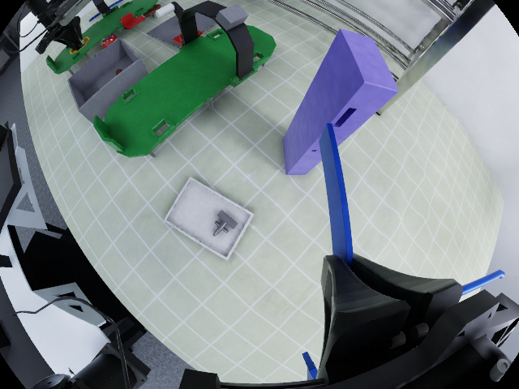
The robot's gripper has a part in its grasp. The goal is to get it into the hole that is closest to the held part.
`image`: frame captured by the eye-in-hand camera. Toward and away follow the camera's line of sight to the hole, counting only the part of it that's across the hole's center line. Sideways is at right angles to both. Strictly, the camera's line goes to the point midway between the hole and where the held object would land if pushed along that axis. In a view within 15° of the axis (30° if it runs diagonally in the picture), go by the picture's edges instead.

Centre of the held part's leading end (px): (325, 133)
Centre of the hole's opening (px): (344, 118)
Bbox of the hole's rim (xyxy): [332, 107, 357, 127]
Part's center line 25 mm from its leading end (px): (331, 164)
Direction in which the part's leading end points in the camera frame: [-0.03, -0.95, 0.31]
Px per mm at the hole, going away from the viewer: 0.7
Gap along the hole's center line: 7 mm
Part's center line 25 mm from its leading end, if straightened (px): (330, 166)
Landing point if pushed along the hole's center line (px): (323, 124)
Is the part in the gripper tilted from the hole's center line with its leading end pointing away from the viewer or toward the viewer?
Away
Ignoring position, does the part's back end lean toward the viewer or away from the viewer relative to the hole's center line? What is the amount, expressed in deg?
7° toward
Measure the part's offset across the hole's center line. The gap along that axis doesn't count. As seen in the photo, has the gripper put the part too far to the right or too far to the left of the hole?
It has put it too far to the left.
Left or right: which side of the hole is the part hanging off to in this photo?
left
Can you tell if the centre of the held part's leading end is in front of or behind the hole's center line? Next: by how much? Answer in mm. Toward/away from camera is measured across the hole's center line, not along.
4 mm behind
